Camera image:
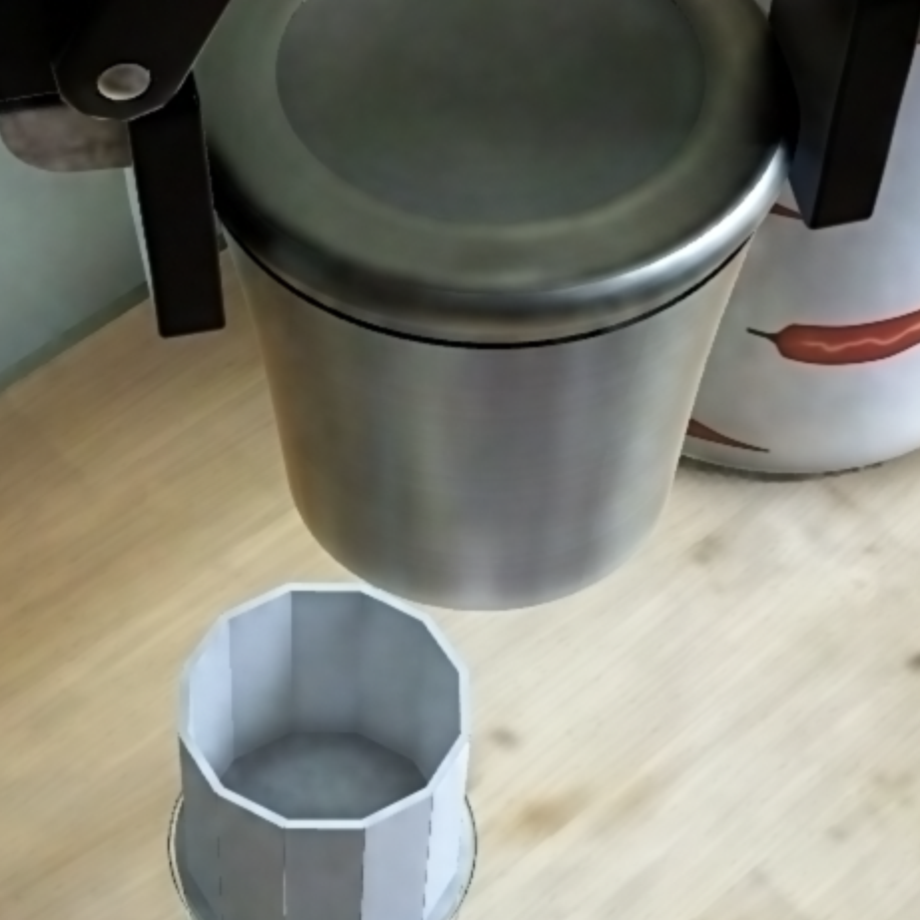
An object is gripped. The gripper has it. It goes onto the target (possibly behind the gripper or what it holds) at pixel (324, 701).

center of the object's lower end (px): [479, 456]
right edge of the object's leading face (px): [674, 462]
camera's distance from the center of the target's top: 37.5 cm
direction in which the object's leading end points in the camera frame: [-0.01, 0.60, 0.80]
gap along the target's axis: 60.3 mm
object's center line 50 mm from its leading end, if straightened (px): [505, 173]
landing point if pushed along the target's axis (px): [456, 715]
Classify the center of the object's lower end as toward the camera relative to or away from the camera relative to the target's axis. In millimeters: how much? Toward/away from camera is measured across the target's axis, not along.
toward, 1.2 mm
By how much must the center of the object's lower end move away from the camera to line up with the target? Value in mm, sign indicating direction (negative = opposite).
+1.2
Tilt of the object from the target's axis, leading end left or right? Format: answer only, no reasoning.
right
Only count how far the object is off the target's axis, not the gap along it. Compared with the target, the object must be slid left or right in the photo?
Left
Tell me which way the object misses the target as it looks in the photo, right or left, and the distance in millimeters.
Right, 18.8 millimeters
